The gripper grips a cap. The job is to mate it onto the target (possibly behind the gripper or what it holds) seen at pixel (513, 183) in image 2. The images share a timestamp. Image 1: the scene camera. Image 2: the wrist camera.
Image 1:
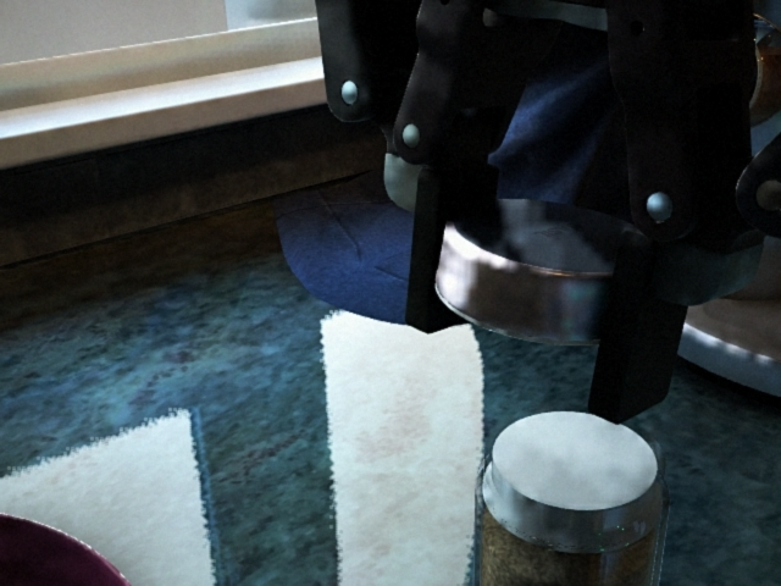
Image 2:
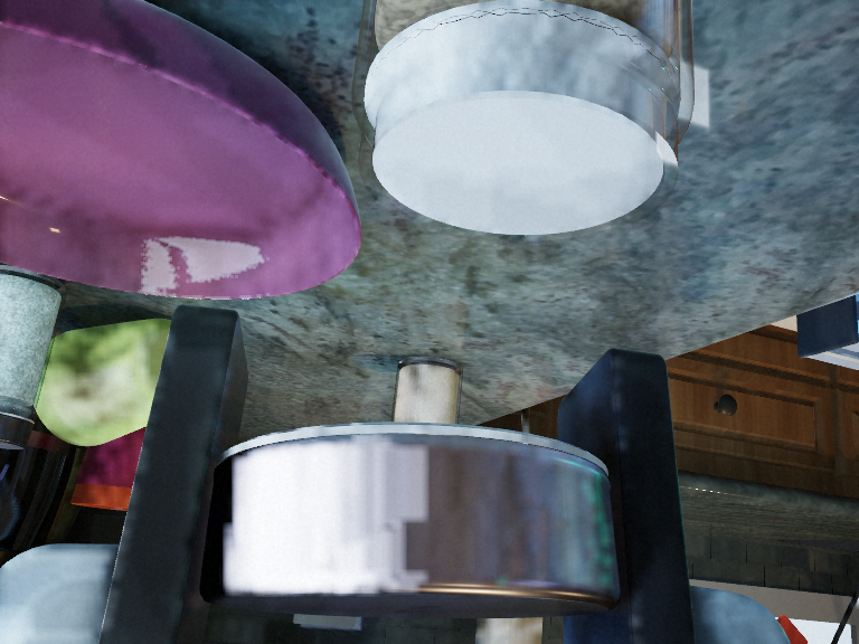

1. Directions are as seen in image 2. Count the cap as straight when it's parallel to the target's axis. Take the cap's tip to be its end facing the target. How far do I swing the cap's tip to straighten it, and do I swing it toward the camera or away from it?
6°, toward the camera

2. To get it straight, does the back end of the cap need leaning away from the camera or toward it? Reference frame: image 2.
Away from the camera

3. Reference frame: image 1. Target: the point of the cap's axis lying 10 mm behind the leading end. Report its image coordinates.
x=547, y=253

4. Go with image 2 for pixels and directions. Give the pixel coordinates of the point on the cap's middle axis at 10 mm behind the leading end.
x=410, y=565

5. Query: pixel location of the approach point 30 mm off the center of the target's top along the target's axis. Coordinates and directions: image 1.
x=582, y=336

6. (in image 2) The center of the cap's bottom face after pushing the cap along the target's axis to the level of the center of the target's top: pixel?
x=442, y=184

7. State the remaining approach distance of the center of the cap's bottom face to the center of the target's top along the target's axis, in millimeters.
37.7 mm

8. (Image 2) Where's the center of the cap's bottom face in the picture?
x=412, y=475

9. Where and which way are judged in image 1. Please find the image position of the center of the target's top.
x=573, y=452

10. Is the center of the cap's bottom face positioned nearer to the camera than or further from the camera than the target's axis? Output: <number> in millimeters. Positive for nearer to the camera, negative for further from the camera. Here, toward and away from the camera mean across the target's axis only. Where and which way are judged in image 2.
-1.9

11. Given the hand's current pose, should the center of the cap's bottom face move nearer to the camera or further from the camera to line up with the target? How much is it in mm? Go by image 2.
1.9 mm nearer

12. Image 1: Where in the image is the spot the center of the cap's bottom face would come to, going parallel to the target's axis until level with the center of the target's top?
x=533, y=444

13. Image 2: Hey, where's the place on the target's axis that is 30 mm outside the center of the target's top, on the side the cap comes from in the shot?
x=497, y=414

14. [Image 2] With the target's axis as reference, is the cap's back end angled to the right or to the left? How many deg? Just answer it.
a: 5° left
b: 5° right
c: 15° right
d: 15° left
b

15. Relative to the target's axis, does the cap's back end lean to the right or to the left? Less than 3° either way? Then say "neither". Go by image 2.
Right

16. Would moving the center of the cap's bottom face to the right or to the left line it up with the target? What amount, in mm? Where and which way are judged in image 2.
9.2 mm right

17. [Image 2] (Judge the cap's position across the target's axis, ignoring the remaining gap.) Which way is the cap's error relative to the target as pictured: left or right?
Left

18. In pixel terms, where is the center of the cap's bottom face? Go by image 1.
x=539, y=297

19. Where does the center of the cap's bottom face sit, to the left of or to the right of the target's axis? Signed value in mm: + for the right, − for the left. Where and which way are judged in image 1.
-9.2

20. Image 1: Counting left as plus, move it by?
-9.2 mm
